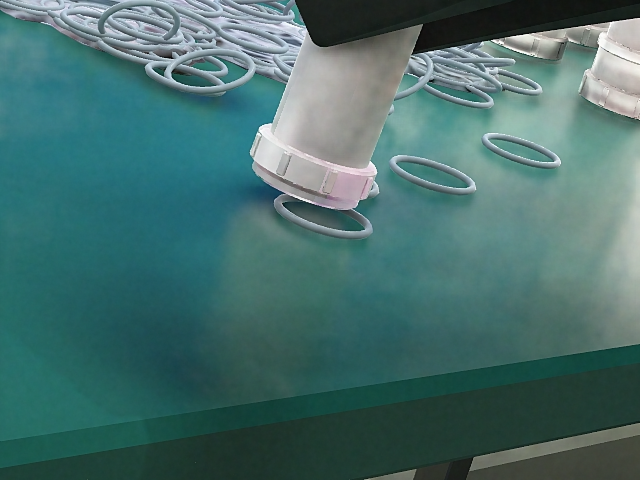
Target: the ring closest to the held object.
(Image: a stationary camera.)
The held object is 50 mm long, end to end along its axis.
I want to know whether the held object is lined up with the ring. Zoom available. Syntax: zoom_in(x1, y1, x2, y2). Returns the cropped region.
zoom_in(130, 0, 450, 320)
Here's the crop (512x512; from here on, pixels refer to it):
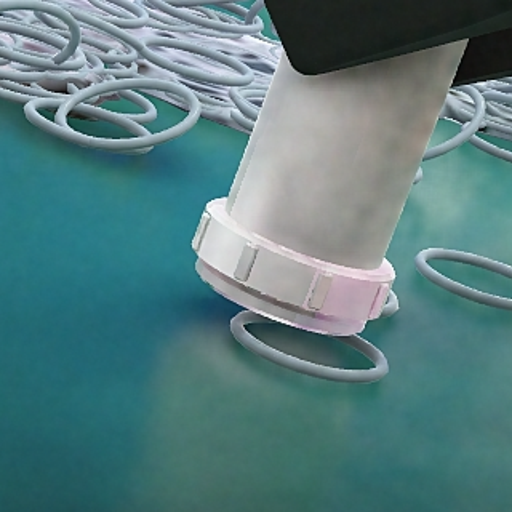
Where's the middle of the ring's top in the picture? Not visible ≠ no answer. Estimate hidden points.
(311, 340)
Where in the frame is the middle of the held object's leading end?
(278, 300)
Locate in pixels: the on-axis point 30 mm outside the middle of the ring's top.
(370, 150)
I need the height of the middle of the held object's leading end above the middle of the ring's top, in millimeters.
3 mm
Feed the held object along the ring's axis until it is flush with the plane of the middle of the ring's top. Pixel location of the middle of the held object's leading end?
(272, 317)
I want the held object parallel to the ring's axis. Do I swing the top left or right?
Left
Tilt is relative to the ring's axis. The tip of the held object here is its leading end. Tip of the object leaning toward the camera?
Yes
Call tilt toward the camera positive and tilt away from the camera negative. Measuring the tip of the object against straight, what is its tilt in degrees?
+3.4°
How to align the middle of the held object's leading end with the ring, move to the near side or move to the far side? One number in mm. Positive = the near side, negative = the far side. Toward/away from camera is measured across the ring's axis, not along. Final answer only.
5
